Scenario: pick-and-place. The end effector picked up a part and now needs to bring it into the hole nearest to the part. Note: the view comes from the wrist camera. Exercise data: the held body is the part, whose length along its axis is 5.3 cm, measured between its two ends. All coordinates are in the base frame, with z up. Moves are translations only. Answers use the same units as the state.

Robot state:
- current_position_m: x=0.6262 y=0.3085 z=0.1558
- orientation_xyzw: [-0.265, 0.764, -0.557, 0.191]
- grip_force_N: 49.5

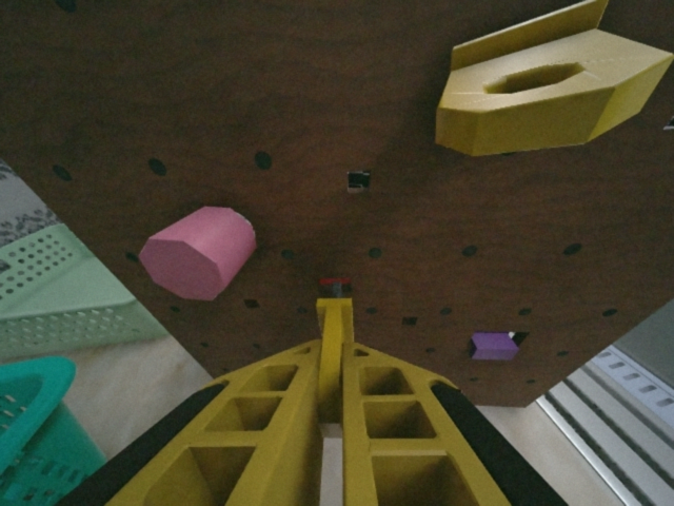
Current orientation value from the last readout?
[-0.265, 0.764, -0.557, 0.191]
